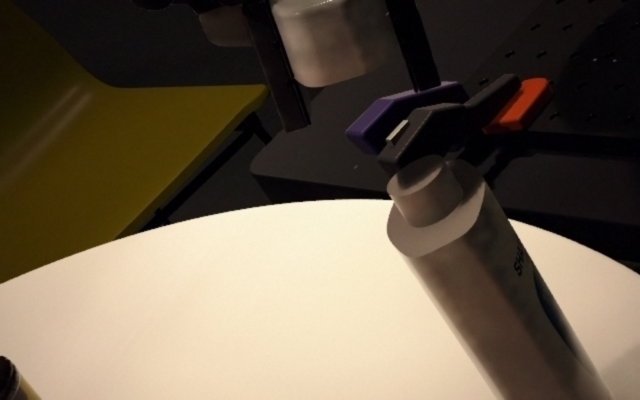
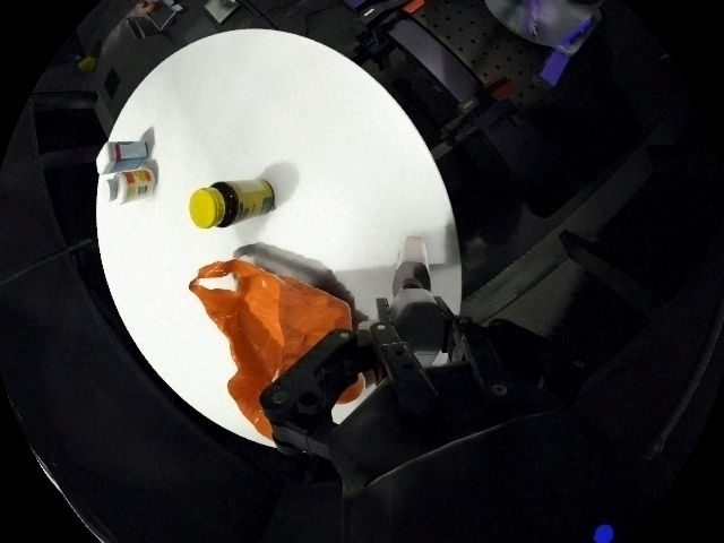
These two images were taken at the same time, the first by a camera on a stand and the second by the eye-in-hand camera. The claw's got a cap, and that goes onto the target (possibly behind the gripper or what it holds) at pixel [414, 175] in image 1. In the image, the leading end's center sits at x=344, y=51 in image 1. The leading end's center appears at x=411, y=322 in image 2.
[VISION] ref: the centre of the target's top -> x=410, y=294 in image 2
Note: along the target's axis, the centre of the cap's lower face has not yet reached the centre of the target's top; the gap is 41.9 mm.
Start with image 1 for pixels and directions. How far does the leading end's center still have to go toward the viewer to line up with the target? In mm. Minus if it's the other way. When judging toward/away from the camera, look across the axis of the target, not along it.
+0.2
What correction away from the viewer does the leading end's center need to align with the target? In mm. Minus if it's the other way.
-0.2
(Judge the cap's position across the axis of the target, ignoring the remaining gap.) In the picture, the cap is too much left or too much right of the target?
Too much right
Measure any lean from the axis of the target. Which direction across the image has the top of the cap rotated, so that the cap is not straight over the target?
Right
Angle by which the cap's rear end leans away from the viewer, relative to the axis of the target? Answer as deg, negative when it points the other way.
+1
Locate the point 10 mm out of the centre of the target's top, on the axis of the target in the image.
x=397, y=147
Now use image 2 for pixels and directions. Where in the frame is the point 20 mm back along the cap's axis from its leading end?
x=418, y=339
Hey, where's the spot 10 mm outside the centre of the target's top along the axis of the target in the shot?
x=410, y=300
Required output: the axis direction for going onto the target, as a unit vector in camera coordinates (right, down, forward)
[0.21, -0.34, 0.91]
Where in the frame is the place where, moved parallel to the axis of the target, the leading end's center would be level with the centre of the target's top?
x=413, y=293
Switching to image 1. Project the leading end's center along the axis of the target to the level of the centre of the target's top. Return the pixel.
x=421, y=170
